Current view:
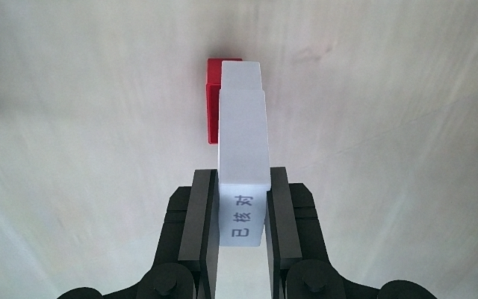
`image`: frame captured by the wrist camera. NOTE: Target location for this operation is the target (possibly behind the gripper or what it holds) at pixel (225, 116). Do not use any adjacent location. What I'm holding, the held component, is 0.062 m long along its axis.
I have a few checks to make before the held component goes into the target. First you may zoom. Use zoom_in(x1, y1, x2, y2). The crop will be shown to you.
zoom_in(100, 0, 390, 290)
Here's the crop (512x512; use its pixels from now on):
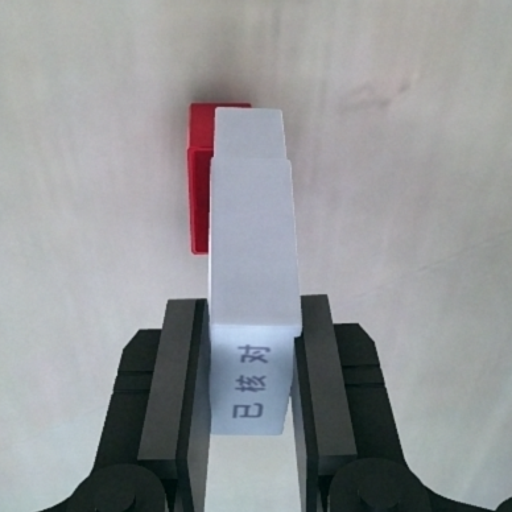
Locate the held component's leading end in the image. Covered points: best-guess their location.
(244, 170)
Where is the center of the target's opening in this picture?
(222, 204)
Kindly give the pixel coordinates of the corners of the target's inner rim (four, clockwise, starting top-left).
(190, 150), (253, 150), (249, 252), (194, 252)
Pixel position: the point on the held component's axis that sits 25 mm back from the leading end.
(246, 241)
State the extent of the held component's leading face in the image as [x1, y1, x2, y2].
[212, 106, 282, 224]
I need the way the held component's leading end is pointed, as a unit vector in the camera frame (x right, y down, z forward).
[-0.02, -0.71, 0.70]
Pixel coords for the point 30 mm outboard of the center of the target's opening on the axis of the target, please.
(223, 285)
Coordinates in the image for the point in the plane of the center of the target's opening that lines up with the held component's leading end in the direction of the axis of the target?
(243, 149)
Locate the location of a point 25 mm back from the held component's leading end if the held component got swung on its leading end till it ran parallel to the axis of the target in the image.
(249, 239)
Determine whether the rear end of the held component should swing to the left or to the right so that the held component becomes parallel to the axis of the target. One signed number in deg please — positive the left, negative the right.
-1
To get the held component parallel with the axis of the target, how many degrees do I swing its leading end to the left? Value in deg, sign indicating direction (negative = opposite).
1
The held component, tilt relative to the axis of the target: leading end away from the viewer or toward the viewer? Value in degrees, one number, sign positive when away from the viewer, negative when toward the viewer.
-1
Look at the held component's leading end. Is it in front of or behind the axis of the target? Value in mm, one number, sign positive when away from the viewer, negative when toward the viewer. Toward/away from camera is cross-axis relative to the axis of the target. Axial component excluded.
-17.6
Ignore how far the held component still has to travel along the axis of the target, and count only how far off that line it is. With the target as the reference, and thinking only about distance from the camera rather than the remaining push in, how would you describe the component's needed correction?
Further from the camera
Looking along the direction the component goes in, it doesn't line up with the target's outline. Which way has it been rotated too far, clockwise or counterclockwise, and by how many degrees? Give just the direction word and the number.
clockwise 2
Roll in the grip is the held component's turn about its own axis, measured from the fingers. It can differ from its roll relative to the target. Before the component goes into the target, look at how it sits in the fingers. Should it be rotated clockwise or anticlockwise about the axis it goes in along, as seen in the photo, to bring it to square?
It should be rotated anticlockwise.
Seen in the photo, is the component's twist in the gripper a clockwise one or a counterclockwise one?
It's a clockwise twist.
